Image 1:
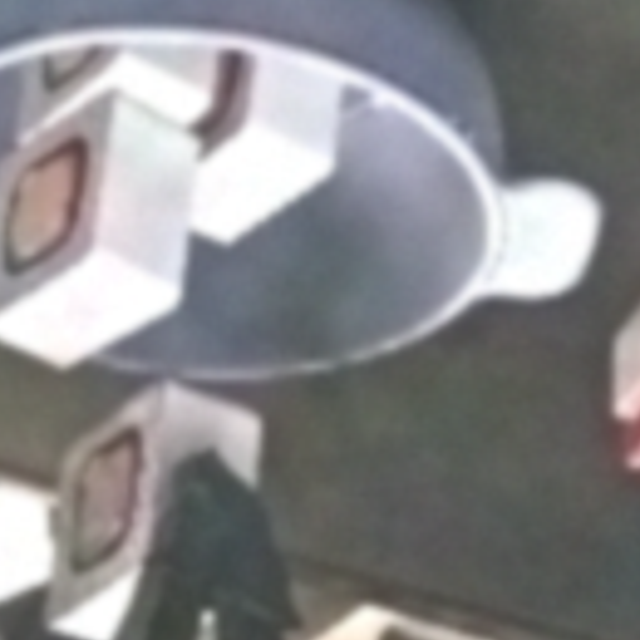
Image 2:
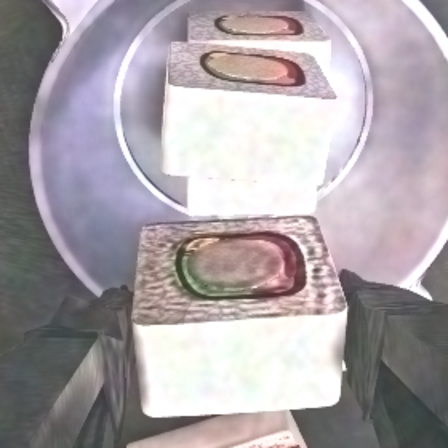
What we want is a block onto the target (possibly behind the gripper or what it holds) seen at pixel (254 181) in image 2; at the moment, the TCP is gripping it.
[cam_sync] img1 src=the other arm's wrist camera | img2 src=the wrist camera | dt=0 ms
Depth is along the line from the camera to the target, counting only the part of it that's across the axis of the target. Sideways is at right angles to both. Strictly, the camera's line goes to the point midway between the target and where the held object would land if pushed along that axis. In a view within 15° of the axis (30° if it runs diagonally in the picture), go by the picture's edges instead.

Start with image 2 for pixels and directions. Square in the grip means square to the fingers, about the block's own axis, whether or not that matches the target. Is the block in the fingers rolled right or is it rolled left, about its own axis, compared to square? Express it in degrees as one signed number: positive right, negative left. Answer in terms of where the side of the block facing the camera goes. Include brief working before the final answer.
Across its leading end, its midline runs from [146, 264] to [313, 256]
Square in the fingers, that would run from [146, 263] to [313, 257]
So it's rolled about 1° left
Final answer: -1
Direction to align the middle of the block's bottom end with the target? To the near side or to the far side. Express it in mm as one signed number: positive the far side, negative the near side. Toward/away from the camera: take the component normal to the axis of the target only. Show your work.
Image 2: leading end at [230, 260], target at [254, 181]
Image 1: leading end at [161, 427], target at [233, 190]
Let g be the gap along the axis, d the offset away from image 2's camera, and s the offset to the right in image 2
s ≈ -9.0 mm
In image 2 it looks 15.7 mm out along the axis: 0.45 g + 0.89 d + 0.04 s = 15.7
In image 1 it looks 44.1 mm out along the axis: 0.84 g + 0.2 d - 0.5 s = 44.1
Solving: g = 48.7 mm, d = -6.6 mm
Final answer: 6.6
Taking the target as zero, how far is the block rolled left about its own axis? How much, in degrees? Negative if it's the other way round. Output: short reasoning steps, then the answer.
Across its leading end, its midline runs from [146, 264] to [313, 256]
Matched to the target, that would run from [146, 262] to [313, 258]
So it's rolled about 1° left
Final answer: 1
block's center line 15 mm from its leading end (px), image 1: [154, 501]
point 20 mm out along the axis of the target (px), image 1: [224, 280]
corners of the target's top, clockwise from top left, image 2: [188, 147], [320, 145], [315, 214], [189, 217]
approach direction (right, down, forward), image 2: [-0.06, -0.45, 0.89]
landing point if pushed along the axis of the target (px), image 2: [218, 167]
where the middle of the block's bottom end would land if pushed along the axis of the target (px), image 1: [185, 202]
